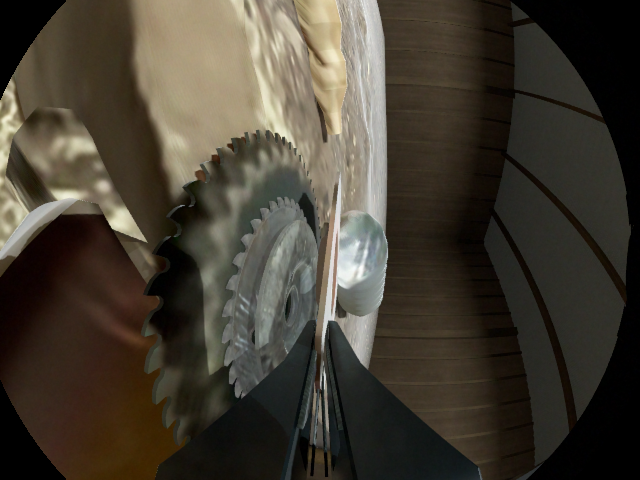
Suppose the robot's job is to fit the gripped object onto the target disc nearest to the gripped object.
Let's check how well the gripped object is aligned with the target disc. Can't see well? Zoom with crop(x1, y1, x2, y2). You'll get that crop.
crop(90, 60, 460, 430)
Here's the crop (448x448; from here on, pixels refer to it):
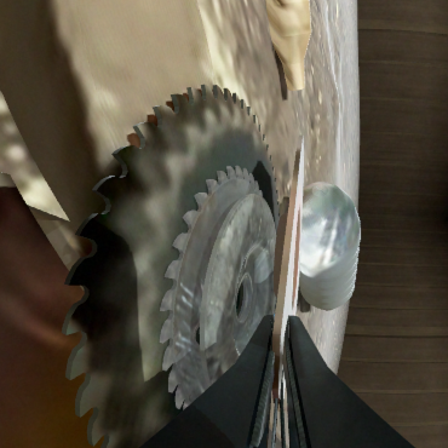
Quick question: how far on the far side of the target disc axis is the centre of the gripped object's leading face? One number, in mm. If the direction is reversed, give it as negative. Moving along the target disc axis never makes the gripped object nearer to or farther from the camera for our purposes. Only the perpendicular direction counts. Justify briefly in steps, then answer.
Leading end at [279, 256], target disc at [256, 295]
Gap along the axis ≈ 5.3 mm
Pushed straight on, it lands at [268, 255]
Its miss has a component of 8.3 px farther from the camera
Scale that way ≈ 0.61 px/mm
Offset = 8.3 / 0.61 = 13.6 mm
Answer: 13.6
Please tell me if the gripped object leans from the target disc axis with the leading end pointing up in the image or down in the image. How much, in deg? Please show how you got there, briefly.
Leading end at [279, 256]
10 mm back along its center line: [300, 257]
If it were straight, that would be at [299, 257]
The difference has a component of 0.2 px up in the image
At about 2.13 px/mm, that's 0.2 / 2.13 = 0.1 mm
Its tail end leans asin(0.1 / 10) = 1° that way, so its leading end points down in the image
Answer: down, 1 degree
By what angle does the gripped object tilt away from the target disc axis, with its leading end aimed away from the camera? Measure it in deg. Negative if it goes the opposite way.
-7
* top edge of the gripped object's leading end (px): [282, 214]
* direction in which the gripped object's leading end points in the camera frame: [-0.99, -0.06, 0.11]
